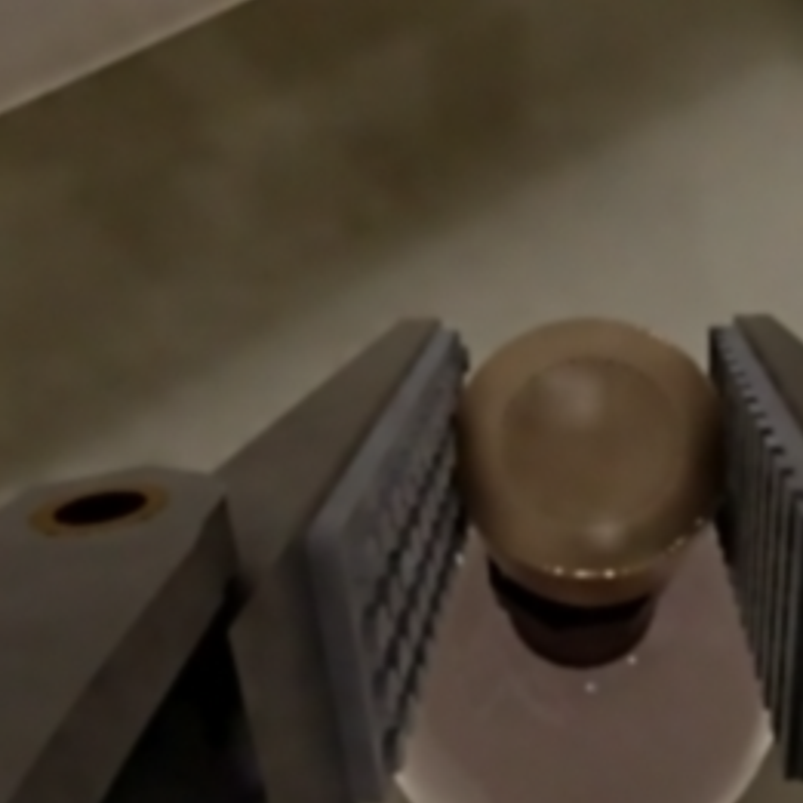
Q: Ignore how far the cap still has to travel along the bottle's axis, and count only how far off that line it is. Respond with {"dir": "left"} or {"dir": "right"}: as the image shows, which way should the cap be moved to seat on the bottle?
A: {"dir": "left"}

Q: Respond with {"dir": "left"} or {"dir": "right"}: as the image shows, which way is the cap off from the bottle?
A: {"dir": "right"}

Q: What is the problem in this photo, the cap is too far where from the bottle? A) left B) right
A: B

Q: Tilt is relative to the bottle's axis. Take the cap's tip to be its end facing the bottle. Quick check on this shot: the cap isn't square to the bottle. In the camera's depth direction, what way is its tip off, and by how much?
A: Away from the camera, 3.1°

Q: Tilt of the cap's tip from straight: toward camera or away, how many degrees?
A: Away, 3.1°

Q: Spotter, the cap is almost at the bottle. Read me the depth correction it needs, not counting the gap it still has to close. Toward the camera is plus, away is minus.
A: +5 mm
